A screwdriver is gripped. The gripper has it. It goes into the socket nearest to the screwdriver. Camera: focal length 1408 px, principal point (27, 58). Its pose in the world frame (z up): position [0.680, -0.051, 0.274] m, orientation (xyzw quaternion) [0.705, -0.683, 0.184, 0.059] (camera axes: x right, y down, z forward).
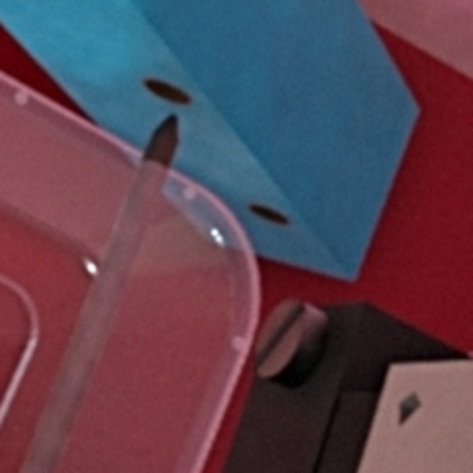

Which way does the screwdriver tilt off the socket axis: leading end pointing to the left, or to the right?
Left

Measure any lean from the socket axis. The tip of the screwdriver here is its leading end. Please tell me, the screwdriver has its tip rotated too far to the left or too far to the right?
Too far to the left.

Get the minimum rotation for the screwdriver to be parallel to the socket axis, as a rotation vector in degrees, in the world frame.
[-2, -4, -1]

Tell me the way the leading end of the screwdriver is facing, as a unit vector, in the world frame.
[0.90, -0.42, -0.07]

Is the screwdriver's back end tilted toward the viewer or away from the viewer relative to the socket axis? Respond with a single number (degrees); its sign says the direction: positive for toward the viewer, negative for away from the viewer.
+3

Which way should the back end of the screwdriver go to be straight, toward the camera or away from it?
Away from the camera, by 3°.

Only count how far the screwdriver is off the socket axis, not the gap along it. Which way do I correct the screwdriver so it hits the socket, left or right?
left

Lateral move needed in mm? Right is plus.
-2.5 mm

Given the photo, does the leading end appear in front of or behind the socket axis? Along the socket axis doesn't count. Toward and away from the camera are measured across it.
In front

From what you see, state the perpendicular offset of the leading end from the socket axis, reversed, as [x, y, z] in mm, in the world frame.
[-0.1, -0.3, -8.3]

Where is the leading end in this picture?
(174, 115)

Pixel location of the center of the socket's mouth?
(166, 91)

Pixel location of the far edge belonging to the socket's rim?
(163, 98)

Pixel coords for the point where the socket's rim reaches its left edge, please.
(145, 82)

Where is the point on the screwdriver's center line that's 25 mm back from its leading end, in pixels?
(118, 259)

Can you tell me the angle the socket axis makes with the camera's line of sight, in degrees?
71 degrees

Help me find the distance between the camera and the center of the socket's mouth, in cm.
23.1 cm

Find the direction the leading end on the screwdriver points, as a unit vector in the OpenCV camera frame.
[0.37, -0.85, 0.37]

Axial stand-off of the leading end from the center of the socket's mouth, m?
0.0058 m

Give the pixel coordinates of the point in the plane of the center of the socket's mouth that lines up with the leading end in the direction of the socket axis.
(188, 83)

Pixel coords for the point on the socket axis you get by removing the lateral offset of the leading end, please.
(153, 122)

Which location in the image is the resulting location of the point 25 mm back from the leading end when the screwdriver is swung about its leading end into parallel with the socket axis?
(110, 259)
